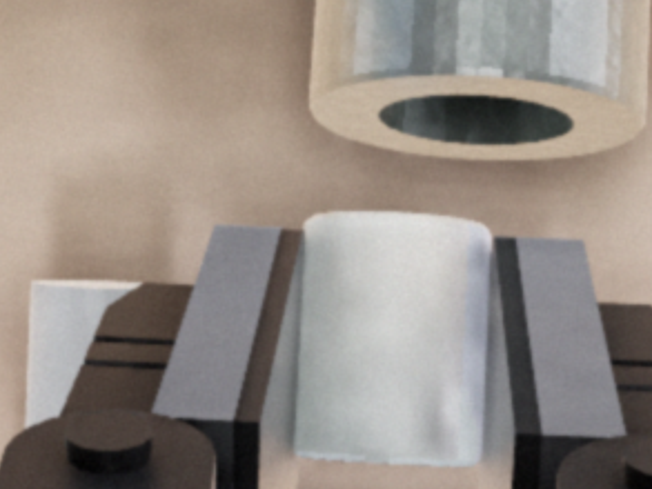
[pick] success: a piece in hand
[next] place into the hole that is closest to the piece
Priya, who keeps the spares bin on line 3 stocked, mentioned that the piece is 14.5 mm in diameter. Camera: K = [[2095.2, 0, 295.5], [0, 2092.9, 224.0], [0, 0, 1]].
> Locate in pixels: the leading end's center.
x=397, y=220
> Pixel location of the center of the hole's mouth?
x=475, y=120
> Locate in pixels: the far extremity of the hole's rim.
x=472, y=144
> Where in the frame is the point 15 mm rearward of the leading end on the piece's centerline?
x=388, y=414
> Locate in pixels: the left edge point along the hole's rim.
x=377, y=115
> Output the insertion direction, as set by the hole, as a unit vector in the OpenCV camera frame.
[0.07, -0.98, 0.20]
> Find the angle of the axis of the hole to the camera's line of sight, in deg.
75°
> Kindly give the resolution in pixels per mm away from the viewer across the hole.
3.2
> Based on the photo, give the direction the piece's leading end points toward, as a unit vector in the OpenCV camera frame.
[0.05, -0.99, 0.09]
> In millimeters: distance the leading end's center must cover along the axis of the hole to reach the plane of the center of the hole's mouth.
9 mm
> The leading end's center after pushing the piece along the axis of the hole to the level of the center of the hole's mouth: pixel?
x=404, y=107
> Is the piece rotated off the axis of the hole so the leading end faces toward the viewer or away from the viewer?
toward
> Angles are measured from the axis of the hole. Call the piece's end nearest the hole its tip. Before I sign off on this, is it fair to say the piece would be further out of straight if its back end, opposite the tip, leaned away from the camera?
Yes
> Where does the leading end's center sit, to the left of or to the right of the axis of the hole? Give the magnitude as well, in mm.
left, 6 mm
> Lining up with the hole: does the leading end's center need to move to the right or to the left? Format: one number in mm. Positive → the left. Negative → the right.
-6
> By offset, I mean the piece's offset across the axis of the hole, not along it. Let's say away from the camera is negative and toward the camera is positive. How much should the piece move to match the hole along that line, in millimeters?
-3 mm
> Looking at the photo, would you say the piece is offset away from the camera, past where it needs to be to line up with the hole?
No
